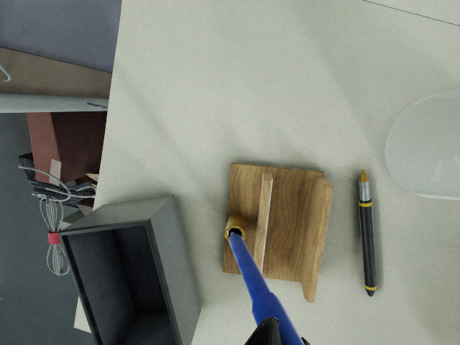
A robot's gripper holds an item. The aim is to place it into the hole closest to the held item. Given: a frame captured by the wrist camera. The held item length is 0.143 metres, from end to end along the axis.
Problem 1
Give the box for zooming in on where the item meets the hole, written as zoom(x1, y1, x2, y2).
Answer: zoom(180, 190, 280, 290)
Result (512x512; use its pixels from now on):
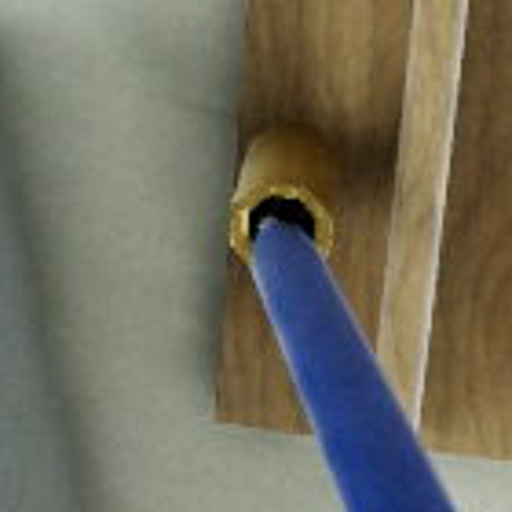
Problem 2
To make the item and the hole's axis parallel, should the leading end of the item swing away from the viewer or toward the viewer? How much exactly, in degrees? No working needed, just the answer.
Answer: 8 degrees toward
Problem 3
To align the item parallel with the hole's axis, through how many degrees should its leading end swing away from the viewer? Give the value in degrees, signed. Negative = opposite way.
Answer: -8
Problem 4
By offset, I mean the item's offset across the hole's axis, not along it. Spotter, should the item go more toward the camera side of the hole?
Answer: No
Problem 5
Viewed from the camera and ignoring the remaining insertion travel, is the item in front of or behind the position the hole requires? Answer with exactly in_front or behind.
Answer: in_front
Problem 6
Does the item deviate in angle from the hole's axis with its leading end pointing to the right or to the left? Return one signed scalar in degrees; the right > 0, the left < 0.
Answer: -14
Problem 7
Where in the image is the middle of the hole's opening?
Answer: (281, 230)
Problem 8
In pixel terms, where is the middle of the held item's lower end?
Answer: (268, 223)
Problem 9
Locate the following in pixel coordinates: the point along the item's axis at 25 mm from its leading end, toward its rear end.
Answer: (296, 284)
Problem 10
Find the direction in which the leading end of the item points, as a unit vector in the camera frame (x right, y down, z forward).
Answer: [-0.16, -0.14, 0.98]
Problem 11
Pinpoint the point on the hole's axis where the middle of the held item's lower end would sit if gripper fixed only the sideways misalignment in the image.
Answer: (278, 241)
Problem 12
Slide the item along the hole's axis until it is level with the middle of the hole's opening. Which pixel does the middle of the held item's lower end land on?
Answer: (270, 212)
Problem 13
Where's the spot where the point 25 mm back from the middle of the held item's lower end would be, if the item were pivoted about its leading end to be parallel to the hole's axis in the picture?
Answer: (251, 299)
